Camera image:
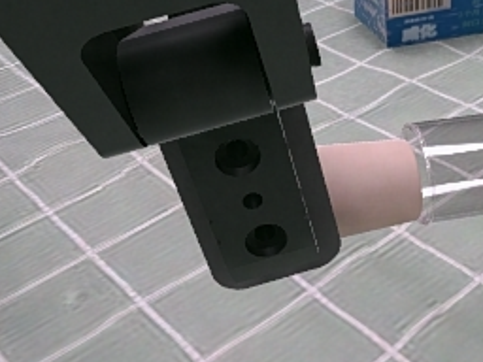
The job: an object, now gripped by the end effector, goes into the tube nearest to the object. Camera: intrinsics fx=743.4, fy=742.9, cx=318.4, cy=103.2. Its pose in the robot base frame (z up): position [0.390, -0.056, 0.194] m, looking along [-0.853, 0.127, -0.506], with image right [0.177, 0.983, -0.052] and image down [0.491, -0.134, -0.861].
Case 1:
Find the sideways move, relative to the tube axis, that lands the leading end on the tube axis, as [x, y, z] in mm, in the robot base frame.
[-1.8, 0.0, -0.2]

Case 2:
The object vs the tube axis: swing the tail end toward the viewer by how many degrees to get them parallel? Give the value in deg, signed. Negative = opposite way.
0.6

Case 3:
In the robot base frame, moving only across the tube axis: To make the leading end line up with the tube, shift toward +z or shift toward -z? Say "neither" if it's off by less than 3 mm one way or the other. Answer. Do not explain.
neither

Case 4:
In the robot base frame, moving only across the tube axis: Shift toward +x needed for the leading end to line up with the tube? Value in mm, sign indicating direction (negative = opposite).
-1.8

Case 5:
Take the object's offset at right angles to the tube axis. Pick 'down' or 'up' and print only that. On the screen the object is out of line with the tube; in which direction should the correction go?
up

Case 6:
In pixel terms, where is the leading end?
(411, 179)

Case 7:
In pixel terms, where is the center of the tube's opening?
(413, 174)

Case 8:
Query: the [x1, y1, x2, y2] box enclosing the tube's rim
[401, 129, 427, 219]

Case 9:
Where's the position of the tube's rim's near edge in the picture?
(425, 172)

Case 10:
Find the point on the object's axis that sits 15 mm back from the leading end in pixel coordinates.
(333, 191)

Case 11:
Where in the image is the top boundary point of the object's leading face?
(404, 138)

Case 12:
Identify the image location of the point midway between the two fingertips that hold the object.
(262, 189)

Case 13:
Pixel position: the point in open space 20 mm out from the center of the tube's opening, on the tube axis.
(309, 188)

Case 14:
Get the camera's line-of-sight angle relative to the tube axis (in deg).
75.9°

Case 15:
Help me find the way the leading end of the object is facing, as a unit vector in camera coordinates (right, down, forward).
[0.98, -0.14, 0.12]

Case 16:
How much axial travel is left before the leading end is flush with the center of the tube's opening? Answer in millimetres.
0.9 mm

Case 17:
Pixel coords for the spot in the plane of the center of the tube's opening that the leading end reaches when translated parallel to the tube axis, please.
(416, 178)

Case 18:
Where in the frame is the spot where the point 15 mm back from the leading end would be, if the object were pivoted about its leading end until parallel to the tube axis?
(333, 190)
